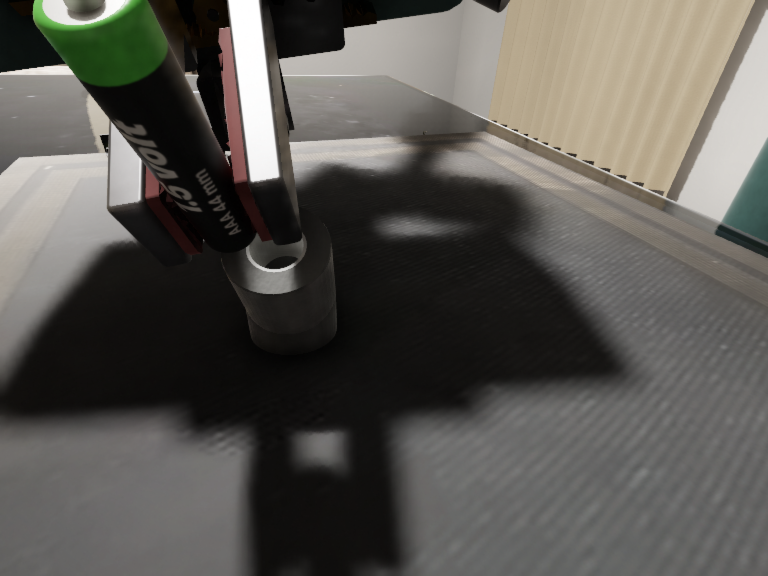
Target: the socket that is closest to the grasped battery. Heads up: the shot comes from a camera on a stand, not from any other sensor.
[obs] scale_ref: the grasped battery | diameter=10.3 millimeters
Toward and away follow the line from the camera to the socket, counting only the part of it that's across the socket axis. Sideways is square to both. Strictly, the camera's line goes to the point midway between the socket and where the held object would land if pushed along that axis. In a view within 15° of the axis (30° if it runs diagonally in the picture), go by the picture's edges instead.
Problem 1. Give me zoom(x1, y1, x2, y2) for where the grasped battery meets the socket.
zoom(0, 20, 370, 390)
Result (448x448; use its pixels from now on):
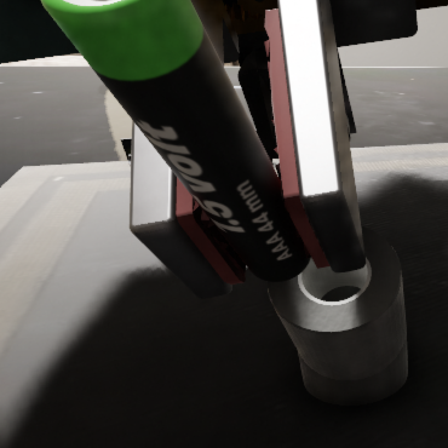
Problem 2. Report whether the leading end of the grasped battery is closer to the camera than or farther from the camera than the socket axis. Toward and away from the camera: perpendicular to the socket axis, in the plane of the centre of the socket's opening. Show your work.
Leading end at [280, 255], socket at [334, 274]
Gap along the axis ≈ 14.3 mm
Pushed straight in, it lands at [301, 301]
Its miss has a component of 15.5 px closer to the camera
Scale that way ≈ 4.46 px/mm
Offset = 15.5 / 4.46 = 3.5 mm
Answer: Closer
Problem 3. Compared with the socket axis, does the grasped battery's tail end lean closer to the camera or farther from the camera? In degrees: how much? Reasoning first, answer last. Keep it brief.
If it were straight, the grasped battery would be seen about 39° from end-on
It's seen about 36° from end-on
Its tail end leans 39 - 36 = 3° closer to the camera, so its leading end points farther from the camera
Answer: Closer, 3°
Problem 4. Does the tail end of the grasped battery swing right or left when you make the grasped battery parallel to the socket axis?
Right
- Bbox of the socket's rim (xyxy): [301, 247, 367, 301]
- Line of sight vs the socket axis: 35°
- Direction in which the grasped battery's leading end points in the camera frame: [-0.02, 0.39, 0.92]
